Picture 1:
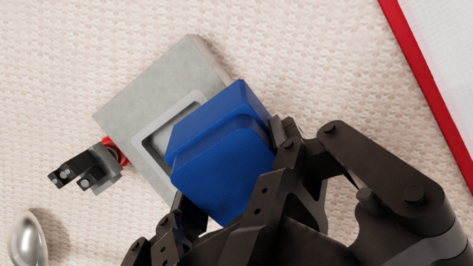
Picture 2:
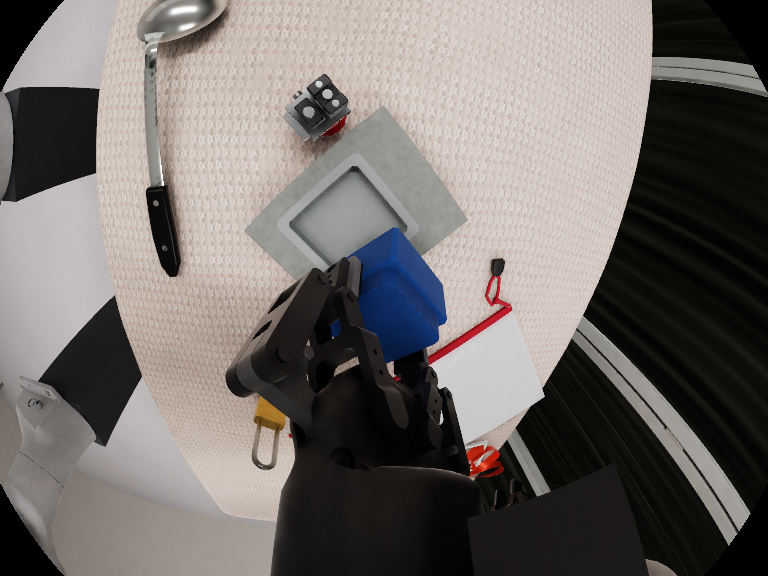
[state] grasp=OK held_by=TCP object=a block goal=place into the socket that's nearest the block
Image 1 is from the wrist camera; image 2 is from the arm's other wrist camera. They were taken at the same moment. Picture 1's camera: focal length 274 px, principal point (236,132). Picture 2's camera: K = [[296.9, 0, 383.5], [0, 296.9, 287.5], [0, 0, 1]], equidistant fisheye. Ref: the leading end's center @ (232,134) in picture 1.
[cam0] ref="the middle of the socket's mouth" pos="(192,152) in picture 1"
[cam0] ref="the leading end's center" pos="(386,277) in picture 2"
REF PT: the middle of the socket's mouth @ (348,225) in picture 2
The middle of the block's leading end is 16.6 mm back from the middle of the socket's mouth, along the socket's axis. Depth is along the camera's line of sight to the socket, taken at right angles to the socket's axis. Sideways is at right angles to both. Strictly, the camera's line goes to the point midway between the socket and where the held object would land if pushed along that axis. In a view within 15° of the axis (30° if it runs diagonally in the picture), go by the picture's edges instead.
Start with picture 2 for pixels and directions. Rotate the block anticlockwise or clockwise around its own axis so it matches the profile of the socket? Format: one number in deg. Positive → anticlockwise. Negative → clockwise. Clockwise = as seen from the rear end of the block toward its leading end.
1
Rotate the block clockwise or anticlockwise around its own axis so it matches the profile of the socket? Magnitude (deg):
1° anticlockwise
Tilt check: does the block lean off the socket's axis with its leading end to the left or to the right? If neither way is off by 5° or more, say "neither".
right
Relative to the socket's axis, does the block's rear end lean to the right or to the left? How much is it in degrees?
14° left
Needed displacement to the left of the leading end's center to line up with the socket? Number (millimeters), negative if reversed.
16.2
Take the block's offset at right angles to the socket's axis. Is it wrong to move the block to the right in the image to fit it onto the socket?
Yes
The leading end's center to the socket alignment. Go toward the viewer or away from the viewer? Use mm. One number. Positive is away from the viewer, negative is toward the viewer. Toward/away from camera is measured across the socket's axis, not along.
-38.7
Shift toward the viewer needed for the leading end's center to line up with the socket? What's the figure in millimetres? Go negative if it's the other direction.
38.7
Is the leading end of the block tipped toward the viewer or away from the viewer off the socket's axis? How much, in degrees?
8° toward
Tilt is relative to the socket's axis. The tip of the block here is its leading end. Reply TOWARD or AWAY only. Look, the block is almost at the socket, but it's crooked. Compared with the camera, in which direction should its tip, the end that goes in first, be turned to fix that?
AWAY
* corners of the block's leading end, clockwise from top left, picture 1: (171,126), (241,76), (290,141), (225,180)
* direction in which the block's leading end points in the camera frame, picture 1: [-0.05, -0.51, 0.86]
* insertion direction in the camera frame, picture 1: [0.13, -0.31, 0.94]
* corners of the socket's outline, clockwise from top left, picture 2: (286,224), (355,163), (409,228), (344,281)
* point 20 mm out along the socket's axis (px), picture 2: (349,234)
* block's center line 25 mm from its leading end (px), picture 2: (383,300)
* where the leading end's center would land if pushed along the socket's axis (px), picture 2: (382,267)
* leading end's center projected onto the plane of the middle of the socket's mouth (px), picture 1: (235,127)
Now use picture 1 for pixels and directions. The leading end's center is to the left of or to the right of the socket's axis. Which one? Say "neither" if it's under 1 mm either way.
right
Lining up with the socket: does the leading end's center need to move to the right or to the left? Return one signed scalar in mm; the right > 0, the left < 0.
-18.4
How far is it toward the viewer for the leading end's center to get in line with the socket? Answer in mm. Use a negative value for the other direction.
-37.8
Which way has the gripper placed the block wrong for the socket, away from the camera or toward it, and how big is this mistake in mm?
Toward the camera, 37.8 mm.
